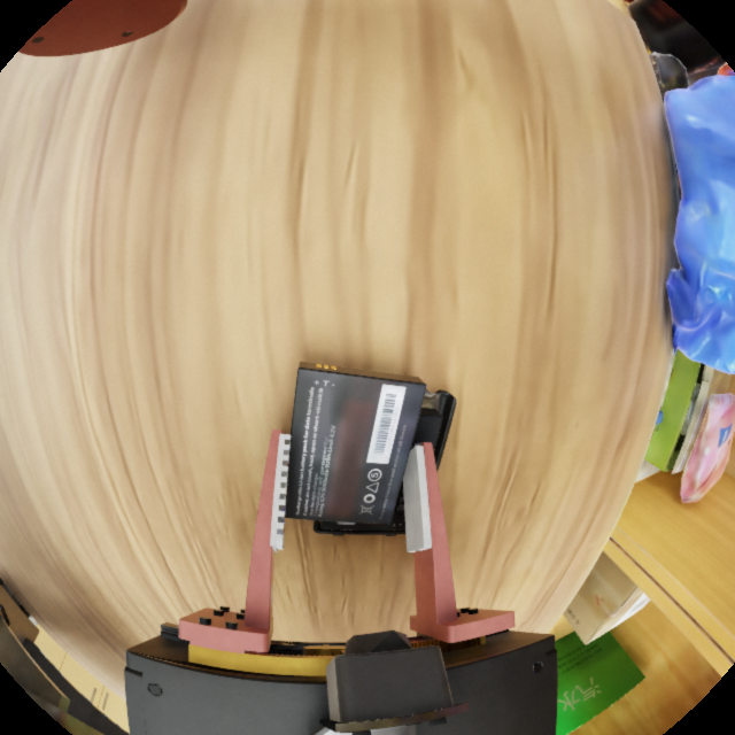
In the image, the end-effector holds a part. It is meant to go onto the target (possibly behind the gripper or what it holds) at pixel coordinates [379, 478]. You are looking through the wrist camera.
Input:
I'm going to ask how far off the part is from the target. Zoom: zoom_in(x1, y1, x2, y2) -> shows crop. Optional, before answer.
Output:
zoom_in(160, 220, 500, 560)
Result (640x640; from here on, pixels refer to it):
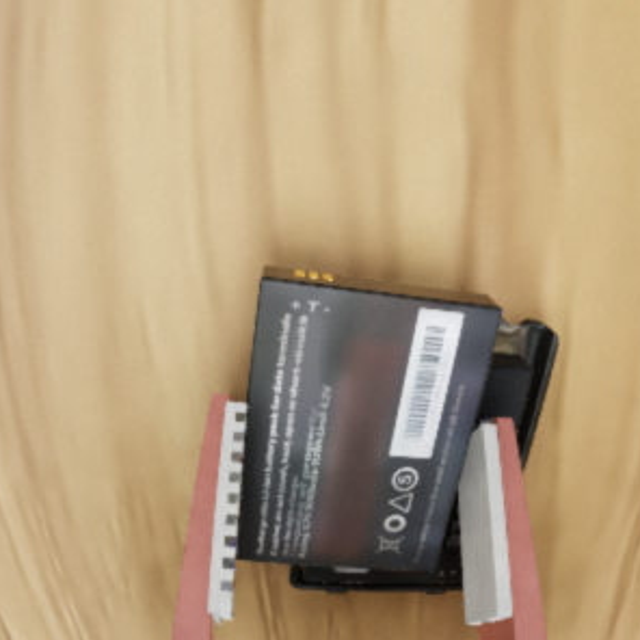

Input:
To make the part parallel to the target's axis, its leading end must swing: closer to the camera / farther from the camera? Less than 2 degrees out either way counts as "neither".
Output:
neither

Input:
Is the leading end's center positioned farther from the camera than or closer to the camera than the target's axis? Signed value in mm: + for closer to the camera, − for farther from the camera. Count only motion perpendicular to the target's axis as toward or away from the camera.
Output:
24.8

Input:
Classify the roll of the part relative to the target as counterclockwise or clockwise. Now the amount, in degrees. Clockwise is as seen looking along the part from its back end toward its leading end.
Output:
Clockwise, 0.8 degrees

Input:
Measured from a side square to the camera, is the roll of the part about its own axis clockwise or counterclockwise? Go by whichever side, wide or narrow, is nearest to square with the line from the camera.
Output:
Clockwise
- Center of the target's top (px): [413, 486]
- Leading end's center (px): [353, 425]
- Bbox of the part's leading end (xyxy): [235, 263, 489, 545]
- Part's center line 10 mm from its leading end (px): [358, 448]
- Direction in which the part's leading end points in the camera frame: [-0.16, -0.26, 0.95]
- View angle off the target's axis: 36.8 degrees
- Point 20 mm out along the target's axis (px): [431, 535]
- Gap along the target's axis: 4.6 mm
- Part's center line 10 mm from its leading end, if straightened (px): [358, 447]
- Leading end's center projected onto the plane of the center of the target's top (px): [351, 415]
